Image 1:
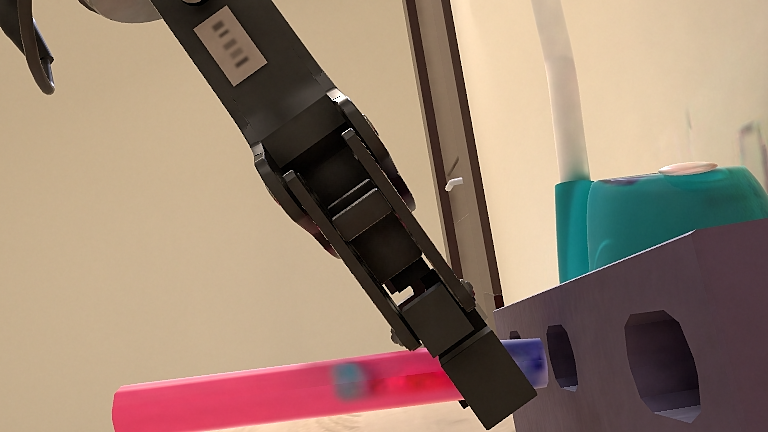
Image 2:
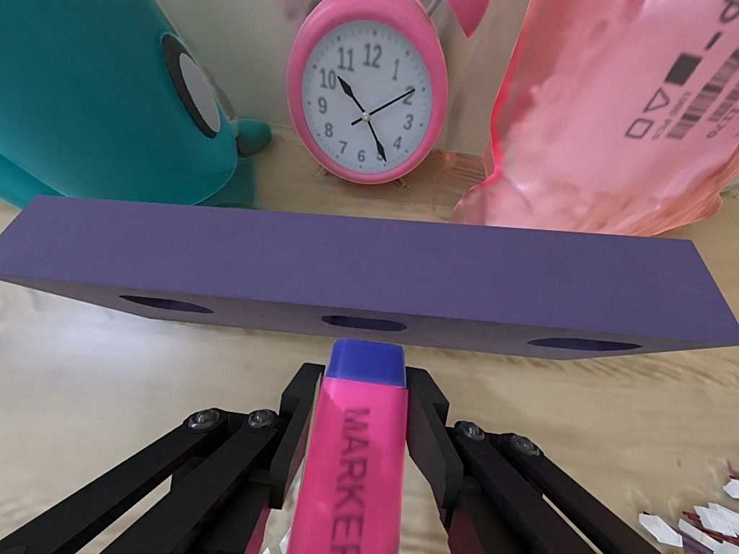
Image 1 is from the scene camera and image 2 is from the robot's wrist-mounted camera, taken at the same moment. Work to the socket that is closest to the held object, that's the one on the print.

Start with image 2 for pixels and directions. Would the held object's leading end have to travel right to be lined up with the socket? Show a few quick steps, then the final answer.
Leading end at (369, 345), socket at (363, 323)
Gap along the axis ≈ 6.7 mm
Pushed straight in, it lands at (371, 324)
Its miss has a component of 7.4 px right
Scale that way ≈ 2.95 px/mm
Offset = 7.4 / 2.95 = 2.5 mm
Answer: no
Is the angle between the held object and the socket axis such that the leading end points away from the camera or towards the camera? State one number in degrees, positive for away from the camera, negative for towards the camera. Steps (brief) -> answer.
If it were straight, the held object would be seen about 83° from end-on
It's seen about 79° from end-on
Its back end leans 83 - 79 = 4° towards the camera, so its leading end points away from the camera
Answer: 4
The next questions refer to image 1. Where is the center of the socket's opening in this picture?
(561, 357)
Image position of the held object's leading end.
(538, 361)
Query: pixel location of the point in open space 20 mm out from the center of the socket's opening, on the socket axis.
(487, 369)
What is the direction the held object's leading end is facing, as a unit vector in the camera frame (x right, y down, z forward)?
[0.99, -0.10, -0.02]
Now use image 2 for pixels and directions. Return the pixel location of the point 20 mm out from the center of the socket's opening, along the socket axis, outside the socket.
(356, 389)
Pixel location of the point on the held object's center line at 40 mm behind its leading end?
(350, 511)
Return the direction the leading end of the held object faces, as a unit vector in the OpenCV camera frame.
[0.11, -0.88, 0.46]
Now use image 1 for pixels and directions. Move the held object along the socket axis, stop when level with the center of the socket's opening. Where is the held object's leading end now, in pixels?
(563, 357)
